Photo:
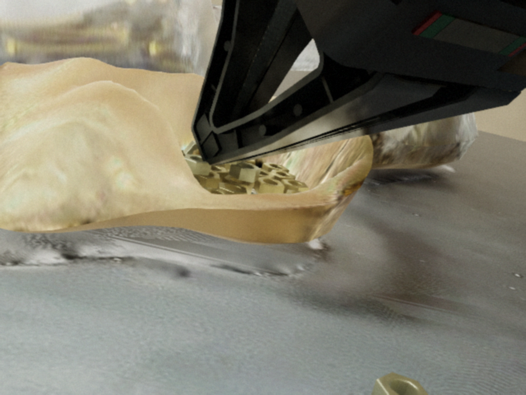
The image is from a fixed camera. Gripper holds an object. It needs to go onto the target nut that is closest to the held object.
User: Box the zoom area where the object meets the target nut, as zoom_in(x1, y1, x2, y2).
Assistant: zoom_in(150, 120, 250, 220)
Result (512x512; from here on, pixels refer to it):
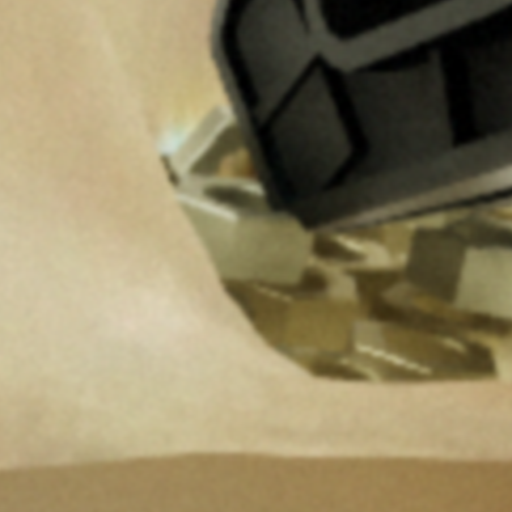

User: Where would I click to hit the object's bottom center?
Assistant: (390, 208)

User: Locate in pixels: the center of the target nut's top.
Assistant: (426, 344)

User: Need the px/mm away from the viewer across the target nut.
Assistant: 5.1

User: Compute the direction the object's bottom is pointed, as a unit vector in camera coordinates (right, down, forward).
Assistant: [-0.18, 0.95, 0.26]

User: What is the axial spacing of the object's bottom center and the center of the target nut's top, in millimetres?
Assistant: 4.7 mm

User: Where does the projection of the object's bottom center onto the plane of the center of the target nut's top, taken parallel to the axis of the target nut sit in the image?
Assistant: (372, 286)

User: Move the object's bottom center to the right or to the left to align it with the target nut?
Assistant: right

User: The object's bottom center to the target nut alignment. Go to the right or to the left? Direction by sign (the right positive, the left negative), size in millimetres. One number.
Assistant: +3.6

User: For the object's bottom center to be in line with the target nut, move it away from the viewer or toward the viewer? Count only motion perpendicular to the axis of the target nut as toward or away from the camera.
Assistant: toward

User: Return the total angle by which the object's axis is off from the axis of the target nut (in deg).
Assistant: 4°
